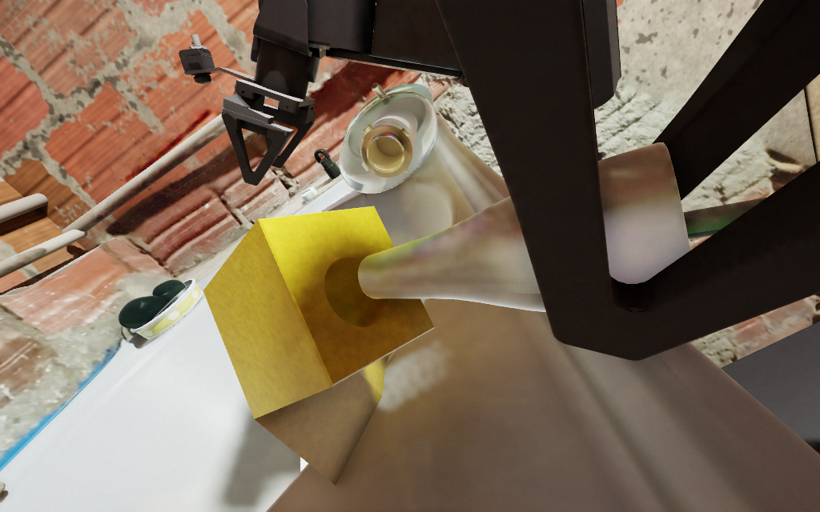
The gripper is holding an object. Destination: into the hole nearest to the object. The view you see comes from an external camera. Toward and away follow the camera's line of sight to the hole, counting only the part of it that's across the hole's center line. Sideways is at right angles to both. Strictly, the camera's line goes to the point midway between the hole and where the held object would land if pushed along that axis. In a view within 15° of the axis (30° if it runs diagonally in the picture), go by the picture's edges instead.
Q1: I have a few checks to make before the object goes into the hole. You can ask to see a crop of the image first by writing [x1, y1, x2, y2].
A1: [250, 0, 740, 490]
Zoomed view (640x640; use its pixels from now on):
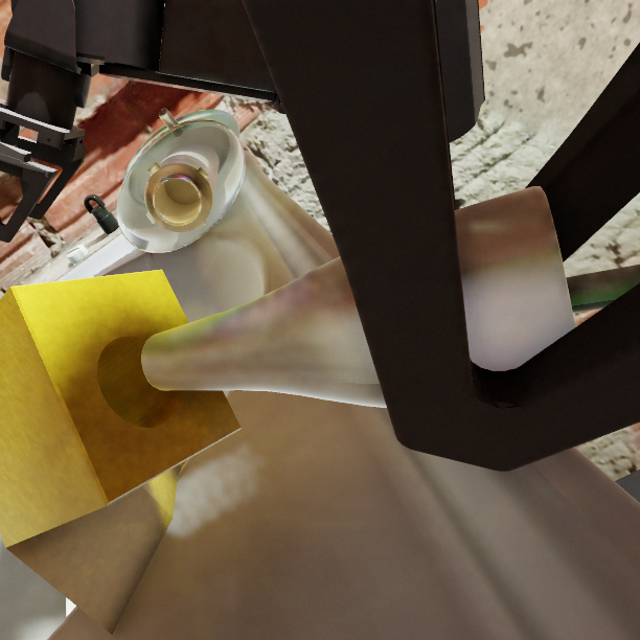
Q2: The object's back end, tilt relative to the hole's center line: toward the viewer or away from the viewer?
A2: Away
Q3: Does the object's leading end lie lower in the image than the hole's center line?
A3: No
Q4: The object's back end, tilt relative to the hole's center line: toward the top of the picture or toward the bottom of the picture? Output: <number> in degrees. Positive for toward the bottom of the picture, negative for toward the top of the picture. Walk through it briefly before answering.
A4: Leading end at (159, 362)
50 mm back along its center line: (407, 321)
If it were straight, that would be at (357, 225)
The difference has a component of 110.1 px toward the bottom of the picture
At about 6.69 px/mm, that's 110.1 / 6.69 = 16.5 mm
Its back end leans asin(16.5 / 50) = 19° that way, so its leading end points toward the top of the picture
Answer: 19
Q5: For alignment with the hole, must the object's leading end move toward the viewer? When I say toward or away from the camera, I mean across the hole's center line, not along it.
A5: Yes
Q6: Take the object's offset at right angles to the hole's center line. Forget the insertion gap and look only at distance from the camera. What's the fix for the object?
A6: Move it toward the camera.
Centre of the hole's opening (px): (141, 380)
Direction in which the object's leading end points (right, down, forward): [-0.82, 0.16, 0.56]
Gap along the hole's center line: 4.5 mm
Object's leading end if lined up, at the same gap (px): (153, 372)
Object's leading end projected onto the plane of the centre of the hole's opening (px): (147, 370)
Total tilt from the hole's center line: 19°
